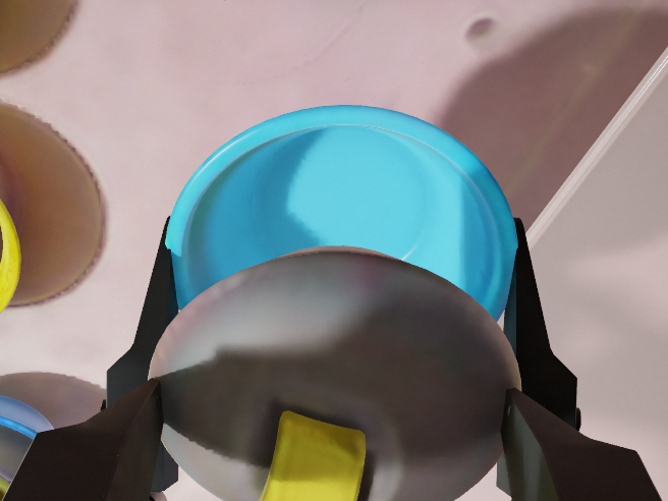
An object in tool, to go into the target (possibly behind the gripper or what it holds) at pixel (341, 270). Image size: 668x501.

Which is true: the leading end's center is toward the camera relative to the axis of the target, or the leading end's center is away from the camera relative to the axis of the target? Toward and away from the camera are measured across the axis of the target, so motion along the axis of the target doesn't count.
toward

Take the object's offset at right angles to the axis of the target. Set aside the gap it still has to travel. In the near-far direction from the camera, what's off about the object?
It's too near the camera.

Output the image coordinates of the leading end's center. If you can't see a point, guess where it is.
[336, 336]

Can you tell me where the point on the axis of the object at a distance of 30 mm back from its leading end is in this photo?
[333, 457]

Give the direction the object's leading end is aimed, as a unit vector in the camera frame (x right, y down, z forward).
[0.06, -0.69, 0.72]

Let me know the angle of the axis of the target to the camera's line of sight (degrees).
37 deg

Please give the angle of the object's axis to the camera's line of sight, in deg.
40 deg

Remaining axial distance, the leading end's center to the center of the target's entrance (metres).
0.0376 m

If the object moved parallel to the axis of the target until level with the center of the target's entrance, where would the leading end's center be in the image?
[338, 219]

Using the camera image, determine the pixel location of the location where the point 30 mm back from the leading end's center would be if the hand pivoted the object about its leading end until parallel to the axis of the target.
[334, 457]

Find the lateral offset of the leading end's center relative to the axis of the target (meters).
0.0132 m
